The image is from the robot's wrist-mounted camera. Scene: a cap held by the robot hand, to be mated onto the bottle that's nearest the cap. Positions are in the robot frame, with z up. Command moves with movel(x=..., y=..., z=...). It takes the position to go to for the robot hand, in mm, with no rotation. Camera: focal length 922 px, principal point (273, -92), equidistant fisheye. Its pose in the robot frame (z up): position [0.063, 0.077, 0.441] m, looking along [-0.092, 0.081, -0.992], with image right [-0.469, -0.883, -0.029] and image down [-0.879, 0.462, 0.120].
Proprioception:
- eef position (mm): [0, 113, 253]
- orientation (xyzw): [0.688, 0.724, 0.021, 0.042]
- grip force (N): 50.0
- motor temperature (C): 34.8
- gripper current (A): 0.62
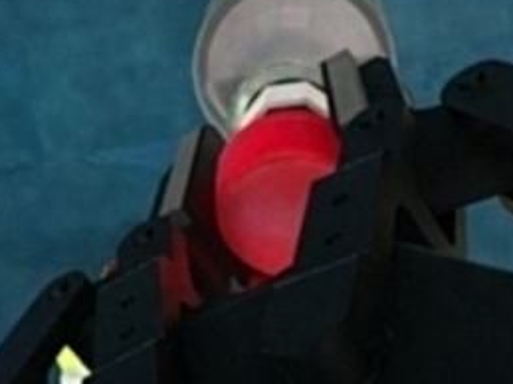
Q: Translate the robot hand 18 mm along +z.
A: movel(x=0, y=113, z=271)

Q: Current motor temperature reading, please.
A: 34.8 C
